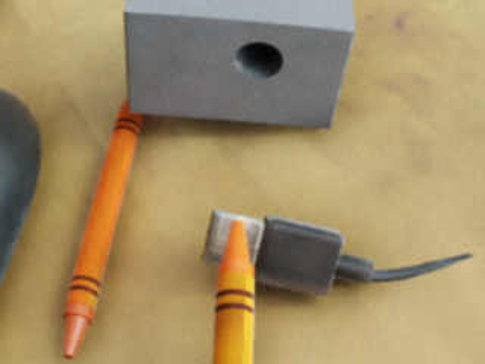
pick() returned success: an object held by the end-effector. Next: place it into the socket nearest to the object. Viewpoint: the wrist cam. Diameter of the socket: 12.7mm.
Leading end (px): (237, 221)
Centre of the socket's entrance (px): (258, 61)
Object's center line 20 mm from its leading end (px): (234, 307)
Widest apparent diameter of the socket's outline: 49 px
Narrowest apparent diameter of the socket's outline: 36 px
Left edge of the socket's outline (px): (234, 60)
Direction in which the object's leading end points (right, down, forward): [0.04, -0.88, 0.48]
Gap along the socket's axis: 51 mm
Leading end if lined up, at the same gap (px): (253, 217)
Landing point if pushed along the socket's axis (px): (245, 65)

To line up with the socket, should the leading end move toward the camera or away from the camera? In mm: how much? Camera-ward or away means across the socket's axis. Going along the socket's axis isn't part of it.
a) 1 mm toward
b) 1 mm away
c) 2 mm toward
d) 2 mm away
c

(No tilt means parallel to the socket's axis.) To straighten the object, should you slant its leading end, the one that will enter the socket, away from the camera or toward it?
away

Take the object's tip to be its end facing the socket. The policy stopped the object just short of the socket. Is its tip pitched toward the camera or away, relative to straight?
Its tip is pitched toward the camera.
